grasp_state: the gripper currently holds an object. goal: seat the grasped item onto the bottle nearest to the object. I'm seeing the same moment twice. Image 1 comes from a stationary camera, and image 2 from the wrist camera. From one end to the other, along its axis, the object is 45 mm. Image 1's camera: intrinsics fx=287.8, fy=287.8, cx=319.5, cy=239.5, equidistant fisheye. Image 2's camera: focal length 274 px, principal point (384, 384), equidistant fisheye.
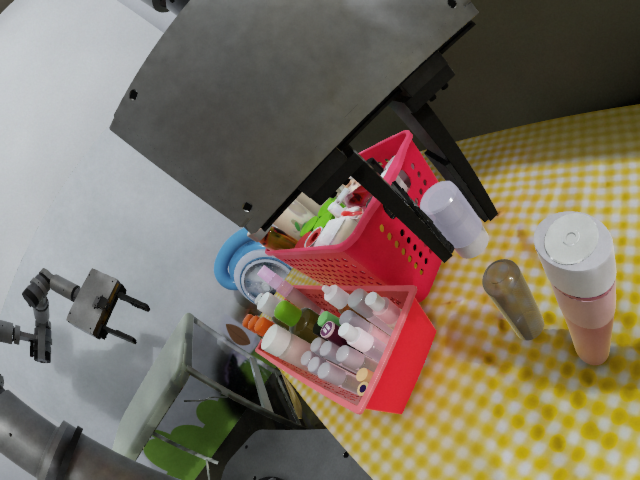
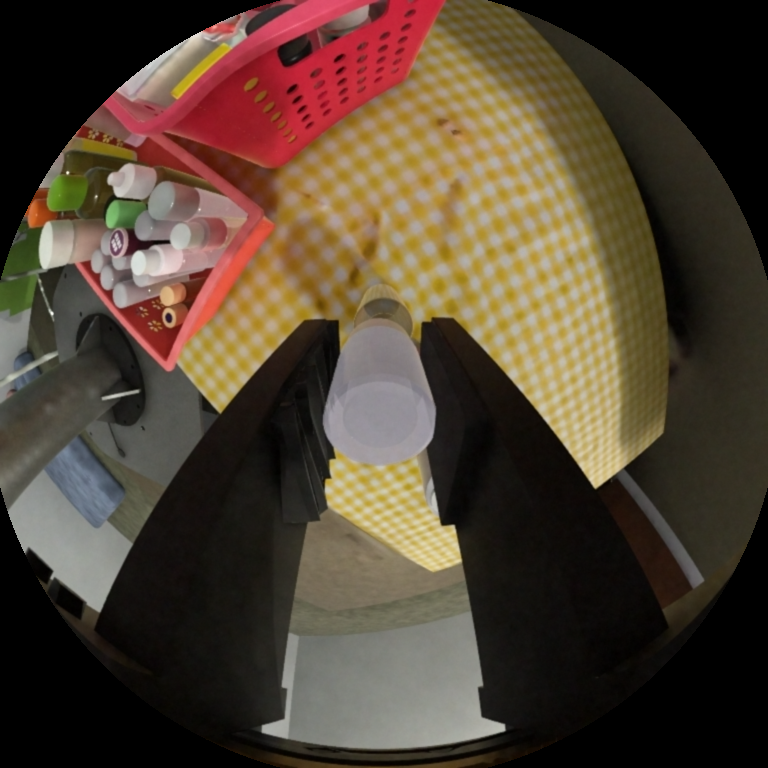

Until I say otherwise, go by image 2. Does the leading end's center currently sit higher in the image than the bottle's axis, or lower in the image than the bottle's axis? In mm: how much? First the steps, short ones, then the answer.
Leading end at (378, 350), bottle at (383, 331)
Gap along the axis ≈ 34.3 mm
Pushed straight on, it lands at (378, 326)
Its miss has a component of 5.1 px toward the top of the picture
Scale that way ≈ 2.04 px/mm
Offset = 5.1 / 2.04 = 2.5 mm
=> 2.5 mm higher

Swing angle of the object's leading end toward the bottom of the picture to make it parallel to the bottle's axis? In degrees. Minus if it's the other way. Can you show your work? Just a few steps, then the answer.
Leading end at (378, 350)
30 mm back along its center line: (379, 392)
If it were straight, that would be at (379, 388)
The difference has a component of 4.4 px toward the bottom of the picture
At about 3.51 px/mm, that's 4.4 / 3.51 = 1.3 mm
Its rear end leans asin(1.3 / 30) = 2° that way, so its leading end points toward the top of the picture
=> +2
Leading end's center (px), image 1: (472, 242)
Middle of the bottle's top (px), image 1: (496, 271)
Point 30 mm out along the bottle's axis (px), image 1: (480, 246)
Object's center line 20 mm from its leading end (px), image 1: (458, 223)
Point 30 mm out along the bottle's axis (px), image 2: (385, 352)
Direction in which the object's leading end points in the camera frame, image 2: [-0.02, -0.47, 0.88]
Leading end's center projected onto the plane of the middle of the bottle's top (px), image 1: (492, 271)

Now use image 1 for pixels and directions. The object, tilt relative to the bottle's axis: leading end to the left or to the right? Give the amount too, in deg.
0°
